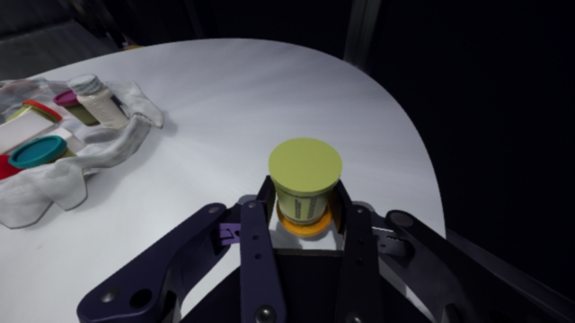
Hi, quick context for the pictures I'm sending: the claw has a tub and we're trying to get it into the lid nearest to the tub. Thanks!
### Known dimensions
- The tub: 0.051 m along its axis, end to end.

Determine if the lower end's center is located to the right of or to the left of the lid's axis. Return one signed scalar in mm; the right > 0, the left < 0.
-2.5
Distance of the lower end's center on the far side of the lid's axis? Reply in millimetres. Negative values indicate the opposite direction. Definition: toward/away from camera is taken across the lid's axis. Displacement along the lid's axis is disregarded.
-3.2
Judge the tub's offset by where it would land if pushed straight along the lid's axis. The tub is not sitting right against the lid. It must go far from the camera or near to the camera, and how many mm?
Far from the camera, by 3.2 mm.
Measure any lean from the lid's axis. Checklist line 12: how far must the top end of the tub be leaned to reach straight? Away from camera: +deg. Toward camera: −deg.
-2°
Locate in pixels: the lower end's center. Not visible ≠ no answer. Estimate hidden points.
[301, 203]
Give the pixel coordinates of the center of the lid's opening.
[304, 204]
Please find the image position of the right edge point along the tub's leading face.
[324, 204]
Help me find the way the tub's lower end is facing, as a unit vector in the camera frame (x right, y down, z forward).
[0.03, 0.68, 0.73]
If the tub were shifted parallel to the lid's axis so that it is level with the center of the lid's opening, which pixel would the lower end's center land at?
[301, 207]
